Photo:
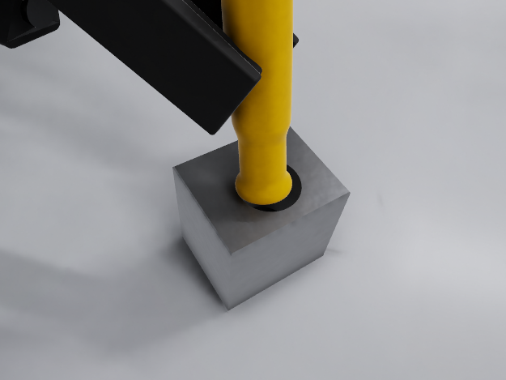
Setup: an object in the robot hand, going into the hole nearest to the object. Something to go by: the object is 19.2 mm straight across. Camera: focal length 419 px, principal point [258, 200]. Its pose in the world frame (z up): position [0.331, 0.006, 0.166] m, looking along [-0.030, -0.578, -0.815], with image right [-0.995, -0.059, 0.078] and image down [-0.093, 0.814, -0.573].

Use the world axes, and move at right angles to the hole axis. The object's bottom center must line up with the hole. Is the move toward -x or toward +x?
-x
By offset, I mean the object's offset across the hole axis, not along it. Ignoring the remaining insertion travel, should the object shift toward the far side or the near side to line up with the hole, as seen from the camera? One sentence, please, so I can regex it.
It should shift toward the far side.
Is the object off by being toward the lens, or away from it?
Toward the lens, 4.0 mm.
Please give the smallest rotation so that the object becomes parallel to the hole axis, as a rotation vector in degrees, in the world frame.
[-14, -7, 0]
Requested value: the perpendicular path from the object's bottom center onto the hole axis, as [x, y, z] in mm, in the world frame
[-1.9, -3.9, 0.0]
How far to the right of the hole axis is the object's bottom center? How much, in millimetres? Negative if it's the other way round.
-1.6
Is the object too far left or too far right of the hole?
left
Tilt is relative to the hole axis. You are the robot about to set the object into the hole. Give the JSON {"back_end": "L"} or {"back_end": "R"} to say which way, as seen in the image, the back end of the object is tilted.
{"back_end": "L"}
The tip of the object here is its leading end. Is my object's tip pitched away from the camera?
No.
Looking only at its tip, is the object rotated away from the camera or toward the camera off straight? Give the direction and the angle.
Toward the camera, 14°
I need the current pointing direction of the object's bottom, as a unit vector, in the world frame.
[-0.13, 0.24, -0.96]
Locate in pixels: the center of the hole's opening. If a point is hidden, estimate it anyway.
[268, 184]
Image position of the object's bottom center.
[263, 188]
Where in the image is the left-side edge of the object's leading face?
[236, 187]
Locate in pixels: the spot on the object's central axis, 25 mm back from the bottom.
[261, 124]
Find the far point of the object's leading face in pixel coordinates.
[267, 171]
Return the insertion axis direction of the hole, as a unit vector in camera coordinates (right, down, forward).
[-0.08, 0.57, 0.82]
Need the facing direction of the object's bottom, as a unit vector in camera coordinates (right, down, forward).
[0.04, 0.76, 0.65]
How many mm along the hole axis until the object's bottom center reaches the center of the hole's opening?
2.4 mm
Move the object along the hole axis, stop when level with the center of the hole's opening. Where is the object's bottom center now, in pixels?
[263, 192]
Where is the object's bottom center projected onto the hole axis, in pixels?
[269, 180]
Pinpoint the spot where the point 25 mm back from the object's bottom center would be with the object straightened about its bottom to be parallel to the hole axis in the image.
[271, 137]
